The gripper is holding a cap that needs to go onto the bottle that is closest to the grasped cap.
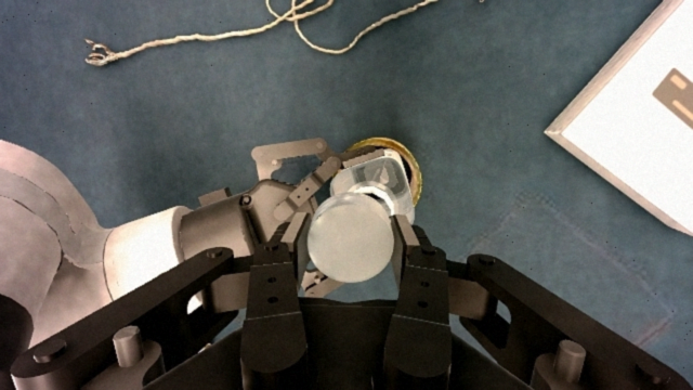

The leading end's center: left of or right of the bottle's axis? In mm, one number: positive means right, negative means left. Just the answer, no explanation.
-5.8
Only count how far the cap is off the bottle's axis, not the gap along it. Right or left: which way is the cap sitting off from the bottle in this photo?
left
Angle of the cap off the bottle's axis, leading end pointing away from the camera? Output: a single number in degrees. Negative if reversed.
-2
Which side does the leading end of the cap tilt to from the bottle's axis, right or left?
left
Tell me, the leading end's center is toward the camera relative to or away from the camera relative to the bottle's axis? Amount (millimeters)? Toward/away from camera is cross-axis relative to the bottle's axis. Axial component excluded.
2.6 mm toward
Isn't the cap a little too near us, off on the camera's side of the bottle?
Yes
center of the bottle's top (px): (366, 217)
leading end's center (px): (350, 230)
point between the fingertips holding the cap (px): (350, 236)
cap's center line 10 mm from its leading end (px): (350, 238)
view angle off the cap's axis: 23 degrees
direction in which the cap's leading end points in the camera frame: [0.03, -0.28, 0.96]
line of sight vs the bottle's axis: 16 degrees
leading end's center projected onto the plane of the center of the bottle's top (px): (359, 210)
